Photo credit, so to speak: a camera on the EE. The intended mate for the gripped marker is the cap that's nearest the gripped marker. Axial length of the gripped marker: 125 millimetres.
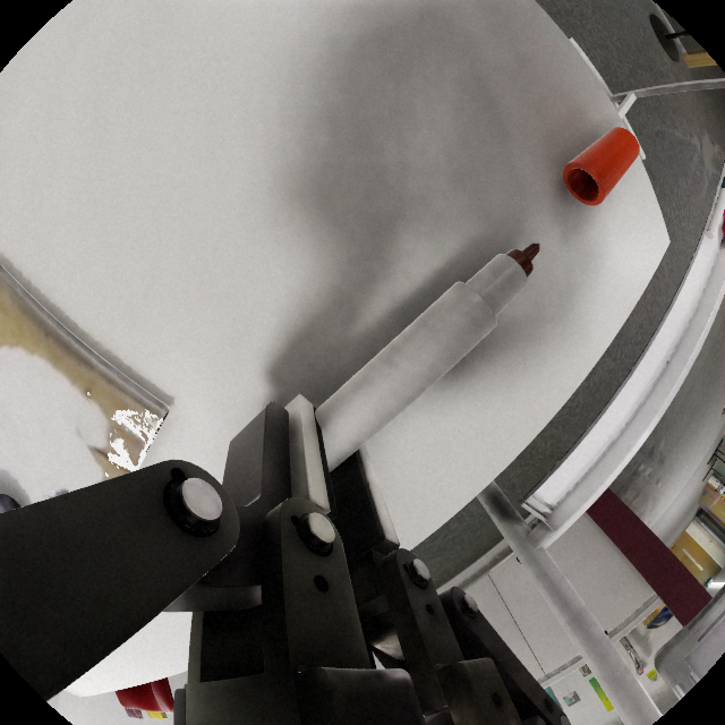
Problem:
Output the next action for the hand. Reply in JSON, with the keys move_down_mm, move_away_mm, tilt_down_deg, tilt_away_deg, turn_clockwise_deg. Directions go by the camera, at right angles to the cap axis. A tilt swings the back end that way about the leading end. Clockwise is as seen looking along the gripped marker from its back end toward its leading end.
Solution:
{"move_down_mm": -3.1, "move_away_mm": 3.2, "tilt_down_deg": 0, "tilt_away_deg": 0, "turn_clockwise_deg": 0}
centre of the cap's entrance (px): (582, 185)
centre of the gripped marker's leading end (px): (539, 243)
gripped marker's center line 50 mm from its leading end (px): (408, 366)
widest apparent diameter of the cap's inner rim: 38 px
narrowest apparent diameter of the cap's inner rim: 23 px
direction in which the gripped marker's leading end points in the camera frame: [0.73, -0.67, -0.12]
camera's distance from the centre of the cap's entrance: 11.5 cm
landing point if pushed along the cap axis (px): (594, 188)
